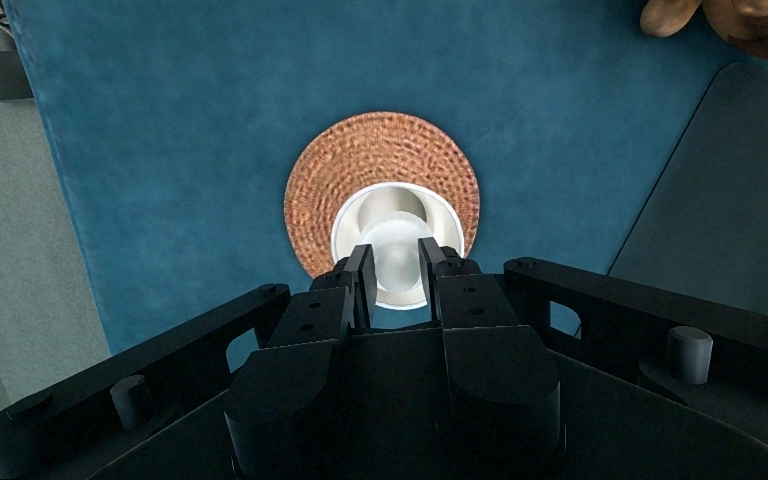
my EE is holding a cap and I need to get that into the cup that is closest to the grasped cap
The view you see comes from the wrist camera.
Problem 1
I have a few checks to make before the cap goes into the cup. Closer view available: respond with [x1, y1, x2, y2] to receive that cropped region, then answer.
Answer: [270, 110, 500, 340]
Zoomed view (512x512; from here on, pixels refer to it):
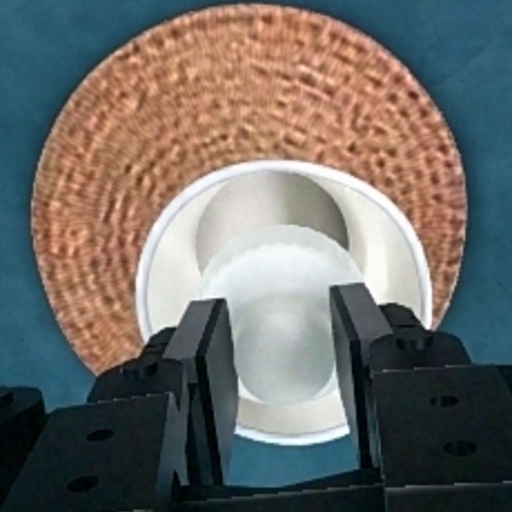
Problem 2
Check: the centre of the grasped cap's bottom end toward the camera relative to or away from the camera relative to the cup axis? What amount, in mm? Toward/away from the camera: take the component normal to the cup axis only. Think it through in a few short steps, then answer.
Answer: Leading end at (281, 305), cup at (283, 310)
Gap along the axis ≈ 11.5 mm
Pushed straight in, it lands at (278, 293)
Its miss has a component of 18.1 px toward the camera
Scale that way ≈ 3.96 px/mm
Offset = 18.1 / 3.96 = 4.6 mm
Final answer: 4.6 mm toward
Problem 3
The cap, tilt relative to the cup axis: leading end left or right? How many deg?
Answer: 4° right
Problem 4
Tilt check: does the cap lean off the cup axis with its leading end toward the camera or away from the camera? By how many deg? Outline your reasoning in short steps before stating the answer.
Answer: Leading end at (281, 305)
30 mm back along its center line: (285, 367)
If it were straight, that would be at (292, 349)
The difference has a component of 16.9 px away from the camera
At about 5.04 px/mm, that's 16.9 / 5.04 = 3.4 mm
Its tail end leans asin(3.4 / 30) = 7° that way, so its leading end points toward the camera
Final answer: 7° toward
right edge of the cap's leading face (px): (366, 287)
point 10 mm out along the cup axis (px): (286, 322)
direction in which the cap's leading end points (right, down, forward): [0.01, -0.37, 0.93]
